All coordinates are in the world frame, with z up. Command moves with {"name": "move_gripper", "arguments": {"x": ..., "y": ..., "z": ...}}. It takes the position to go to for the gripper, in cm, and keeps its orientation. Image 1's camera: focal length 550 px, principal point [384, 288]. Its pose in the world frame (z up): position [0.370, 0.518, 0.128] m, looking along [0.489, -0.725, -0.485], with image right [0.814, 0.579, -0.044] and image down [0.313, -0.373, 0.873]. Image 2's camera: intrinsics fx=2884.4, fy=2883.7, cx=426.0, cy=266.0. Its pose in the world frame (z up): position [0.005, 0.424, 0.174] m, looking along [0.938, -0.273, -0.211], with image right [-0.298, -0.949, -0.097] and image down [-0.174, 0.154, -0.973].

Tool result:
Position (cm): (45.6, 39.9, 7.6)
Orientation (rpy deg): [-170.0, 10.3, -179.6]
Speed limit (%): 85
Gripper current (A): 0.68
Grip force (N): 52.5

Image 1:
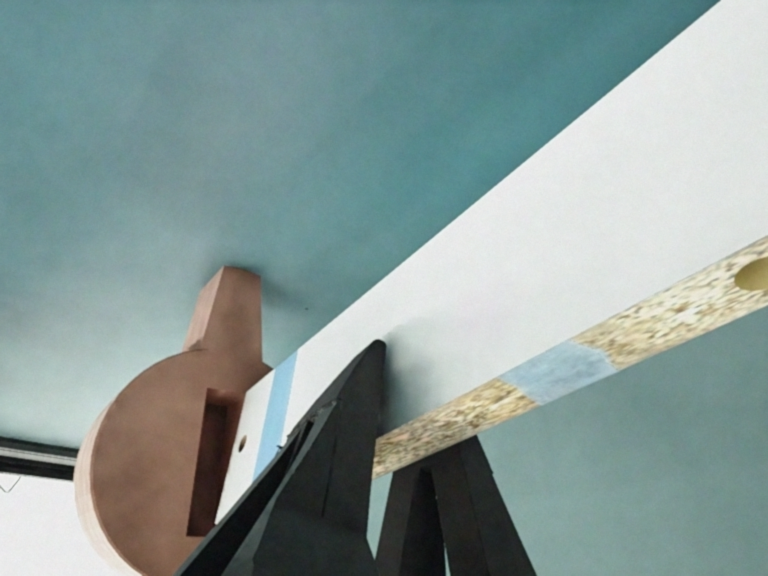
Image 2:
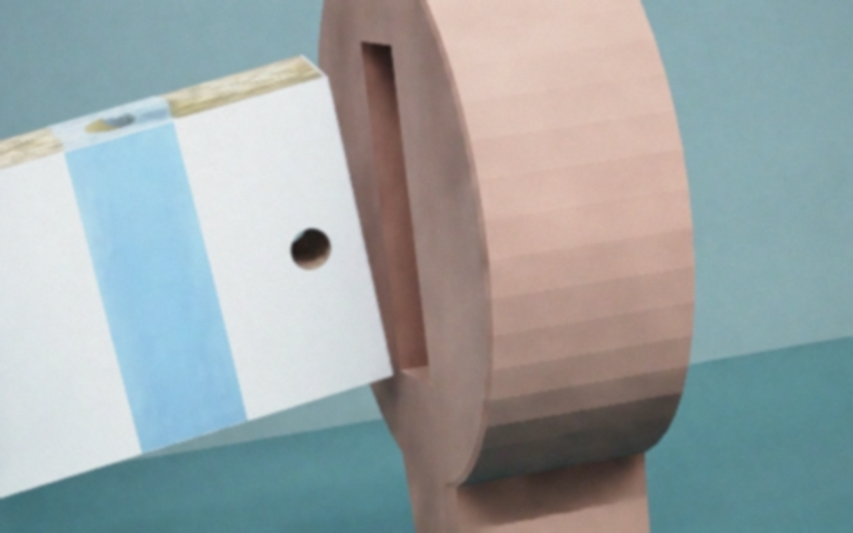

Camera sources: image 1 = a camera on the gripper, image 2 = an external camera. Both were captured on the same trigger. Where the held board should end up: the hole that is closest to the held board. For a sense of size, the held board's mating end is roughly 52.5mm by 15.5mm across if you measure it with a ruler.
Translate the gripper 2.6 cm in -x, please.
{"name": "move_gripper", "arguments": {"x": 43.0, "y": 39.9, "z": 7.6}}
